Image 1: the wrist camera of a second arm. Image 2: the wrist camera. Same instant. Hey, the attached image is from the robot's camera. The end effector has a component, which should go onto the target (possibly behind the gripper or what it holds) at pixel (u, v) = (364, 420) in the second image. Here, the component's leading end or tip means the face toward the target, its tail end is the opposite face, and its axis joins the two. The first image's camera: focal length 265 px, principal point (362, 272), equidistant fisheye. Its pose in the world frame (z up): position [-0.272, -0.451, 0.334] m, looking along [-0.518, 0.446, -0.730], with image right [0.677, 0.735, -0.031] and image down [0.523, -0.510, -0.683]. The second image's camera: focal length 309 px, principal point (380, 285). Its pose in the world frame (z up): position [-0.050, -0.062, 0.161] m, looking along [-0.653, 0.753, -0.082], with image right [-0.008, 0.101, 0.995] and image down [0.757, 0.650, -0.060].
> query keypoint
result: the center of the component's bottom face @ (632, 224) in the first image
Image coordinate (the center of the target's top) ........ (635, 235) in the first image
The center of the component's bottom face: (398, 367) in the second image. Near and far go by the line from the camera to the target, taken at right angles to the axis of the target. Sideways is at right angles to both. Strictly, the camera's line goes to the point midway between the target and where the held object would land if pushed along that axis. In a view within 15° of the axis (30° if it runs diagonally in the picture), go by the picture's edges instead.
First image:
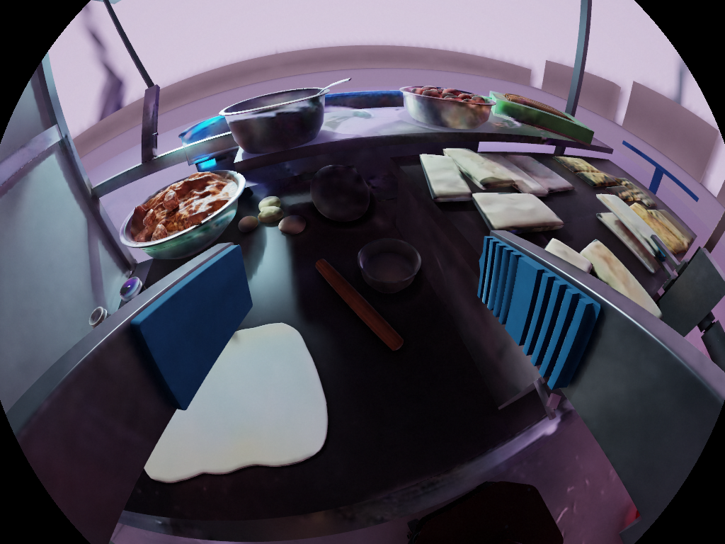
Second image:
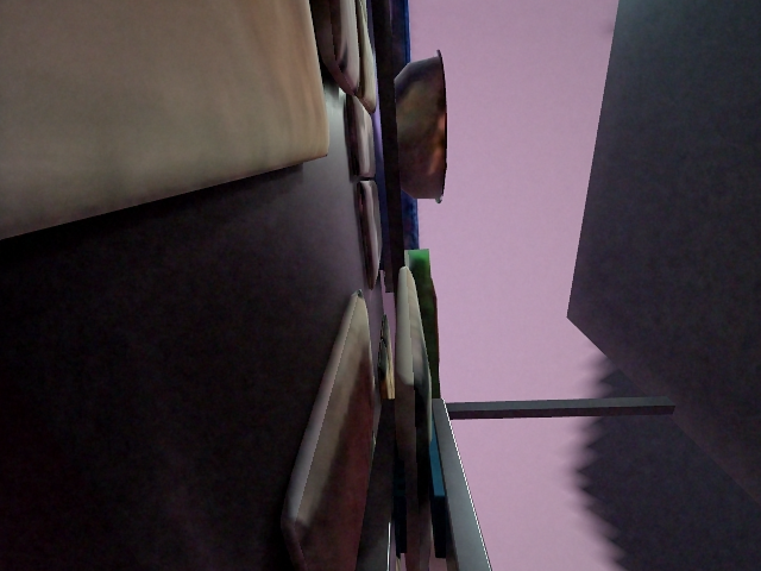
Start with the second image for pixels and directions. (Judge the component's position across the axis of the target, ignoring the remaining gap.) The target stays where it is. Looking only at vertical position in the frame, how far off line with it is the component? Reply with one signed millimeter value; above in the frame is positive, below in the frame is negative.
+29 mm
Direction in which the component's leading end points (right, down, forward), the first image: [0.01, 0.68, 0.73]
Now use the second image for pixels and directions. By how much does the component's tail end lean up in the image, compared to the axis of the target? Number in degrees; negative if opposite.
-1
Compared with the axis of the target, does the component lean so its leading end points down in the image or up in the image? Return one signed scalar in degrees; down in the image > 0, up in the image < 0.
-1
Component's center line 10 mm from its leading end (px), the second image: (415, 367)
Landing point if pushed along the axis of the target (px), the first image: (626, 233)
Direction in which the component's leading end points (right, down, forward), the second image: [-1.00, 0.04, 0.08]
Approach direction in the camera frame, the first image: [0.03, 0.68, 0.73]
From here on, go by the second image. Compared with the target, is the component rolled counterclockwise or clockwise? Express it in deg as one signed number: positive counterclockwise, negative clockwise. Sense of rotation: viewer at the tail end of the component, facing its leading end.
-6
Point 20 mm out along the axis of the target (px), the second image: (397, 419)
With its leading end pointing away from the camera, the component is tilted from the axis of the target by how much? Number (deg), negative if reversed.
-1
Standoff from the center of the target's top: 23 mm
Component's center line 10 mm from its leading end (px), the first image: (634, 220)
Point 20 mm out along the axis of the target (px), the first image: (639, 228)
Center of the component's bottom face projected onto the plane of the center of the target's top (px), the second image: (361, 369)
